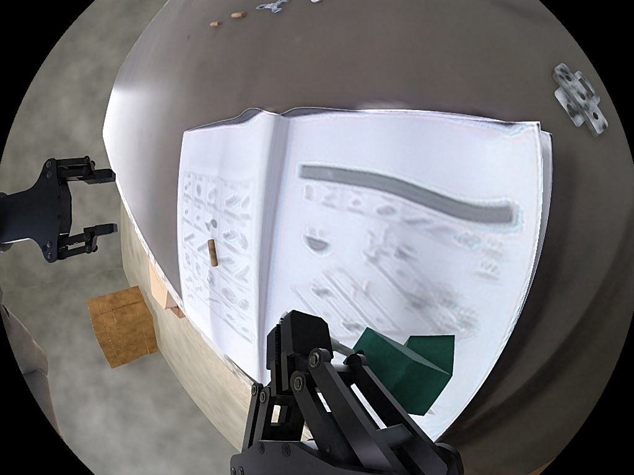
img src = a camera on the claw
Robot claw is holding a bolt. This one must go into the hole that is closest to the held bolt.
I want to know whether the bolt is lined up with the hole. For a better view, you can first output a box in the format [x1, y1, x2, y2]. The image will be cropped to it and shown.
[320, 300, 420, 400]
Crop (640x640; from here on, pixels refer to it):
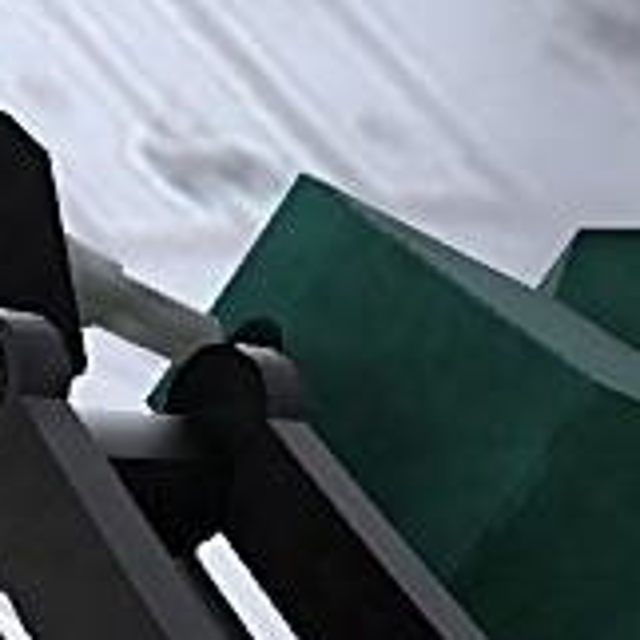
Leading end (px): (201, 343)
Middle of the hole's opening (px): (248, 360)
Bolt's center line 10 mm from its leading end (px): (96, 293)
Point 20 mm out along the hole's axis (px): (42, 267)
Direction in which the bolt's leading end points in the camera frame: [0.81, 0.57, 0.18]
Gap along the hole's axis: 6.4 mm
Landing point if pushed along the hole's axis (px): (264, 370)
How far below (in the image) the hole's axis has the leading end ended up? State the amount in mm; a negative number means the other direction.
0.2
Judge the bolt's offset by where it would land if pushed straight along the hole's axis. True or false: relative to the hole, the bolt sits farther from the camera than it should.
False
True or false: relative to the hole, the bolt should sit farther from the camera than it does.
True
